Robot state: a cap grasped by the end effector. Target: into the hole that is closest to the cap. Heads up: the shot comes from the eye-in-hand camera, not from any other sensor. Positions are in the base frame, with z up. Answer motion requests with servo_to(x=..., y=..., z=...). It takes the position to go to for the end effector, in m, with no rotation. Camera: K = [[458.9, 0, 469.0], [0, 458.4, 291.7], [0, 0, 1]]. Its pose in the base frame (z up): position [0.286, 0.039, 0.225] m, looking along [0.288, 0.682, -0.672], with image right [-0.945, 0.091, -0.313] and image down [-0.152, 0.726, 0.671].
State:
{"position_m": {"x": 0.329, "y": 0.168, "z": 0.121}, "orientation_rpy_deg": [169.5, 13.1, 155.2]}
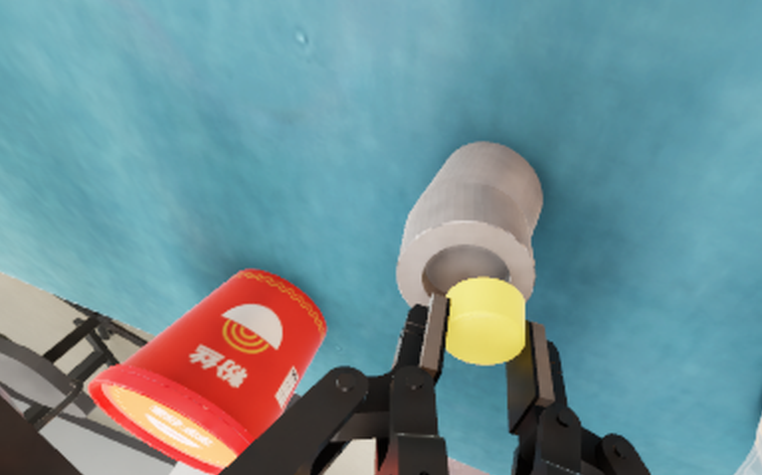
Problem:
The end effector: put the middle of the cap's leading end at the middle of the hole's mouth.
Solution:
servo_to(x=0.342, y=0.170, z=0.107)

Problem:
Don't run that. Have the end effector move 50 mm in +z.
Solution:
servo_to(x=0.329, y=0.168, z=0.171)
